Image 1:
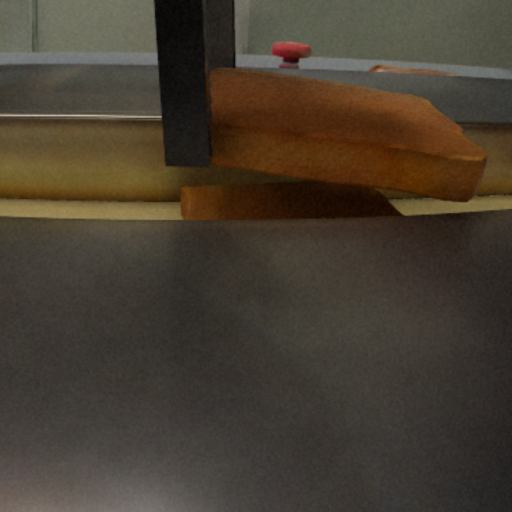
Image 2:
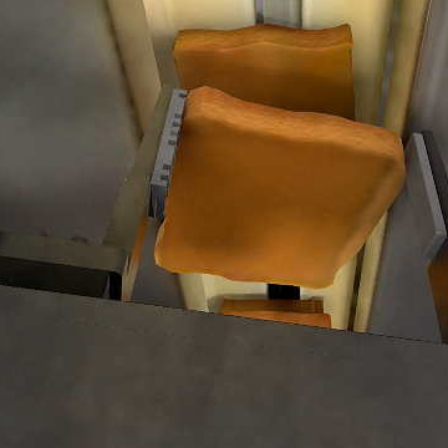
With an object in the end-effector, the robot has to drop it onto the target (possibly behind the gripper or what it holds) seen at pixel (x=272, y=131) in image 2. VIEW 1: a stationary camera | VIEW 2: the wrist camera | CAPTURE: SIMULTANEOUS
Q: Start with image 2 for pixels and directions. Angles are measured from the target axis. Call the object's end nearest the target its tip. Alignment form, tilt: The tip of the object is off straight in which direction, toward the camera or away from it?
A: The tip is off straight by 3° toward the camera.
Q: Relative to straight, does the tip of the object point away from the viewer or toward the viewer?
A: toward
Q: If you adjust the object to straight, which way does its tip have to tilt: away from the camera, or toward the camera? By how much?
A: Away from the camera, 3 degrees
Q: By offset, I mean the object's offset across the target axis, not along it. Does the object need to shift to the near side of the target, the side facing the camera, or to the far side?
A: near
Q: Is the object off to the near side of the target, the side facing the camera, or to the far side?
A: far
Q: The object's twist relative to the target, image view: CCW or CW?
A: CW
